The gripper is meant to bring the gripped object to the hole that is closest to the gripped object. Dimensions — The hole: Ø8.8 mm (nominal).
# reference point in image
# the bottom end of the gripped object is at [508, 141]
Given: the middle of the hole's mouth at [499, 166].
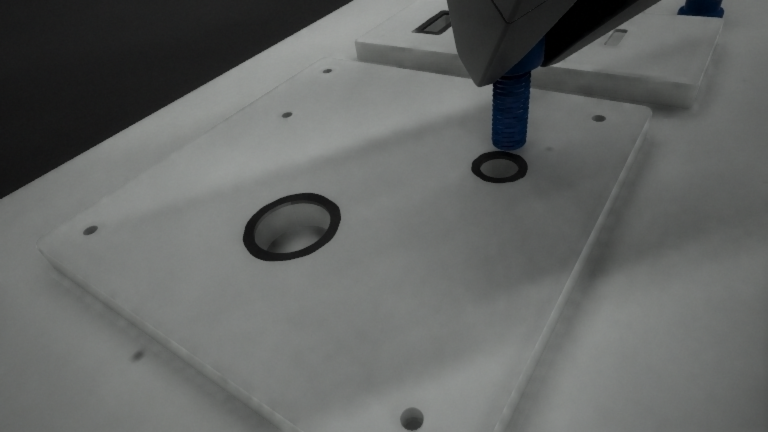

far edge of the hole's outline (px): [499, 155]
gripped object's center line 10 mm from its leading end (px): [510, 104]
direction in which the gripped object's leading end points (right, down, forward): [0.13, 0.75, 0.64]
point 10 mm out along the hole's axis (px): [500, 129]
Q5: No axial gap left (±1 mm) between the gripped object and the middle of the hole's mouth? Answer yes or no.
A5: yes
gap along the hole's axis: 0.5 mm
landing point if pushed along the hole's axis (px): [508, 143]
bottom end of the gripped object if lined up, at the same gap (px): [499, 164]
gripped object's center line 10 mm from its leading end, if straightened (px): [510, 104]
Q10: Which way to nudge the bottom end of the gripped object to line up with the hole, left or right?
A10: left
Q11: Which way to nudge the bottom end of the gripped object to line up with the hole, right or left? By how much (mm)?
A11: 2.0 mm left
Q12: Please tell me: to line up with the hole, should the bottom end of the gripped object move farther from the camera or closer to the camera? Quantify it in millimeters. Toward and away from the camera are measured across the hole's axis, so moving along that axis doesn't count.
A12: 9.9 mm closer
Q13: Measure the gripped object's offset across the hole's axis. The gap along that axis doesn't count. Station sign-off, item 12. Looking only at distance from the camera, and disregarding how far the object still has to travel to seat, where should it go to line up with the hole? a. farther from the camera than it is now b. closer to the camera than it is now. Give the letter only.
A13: b
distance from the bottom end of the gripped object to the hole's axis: 10.1 mm
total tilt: 0°
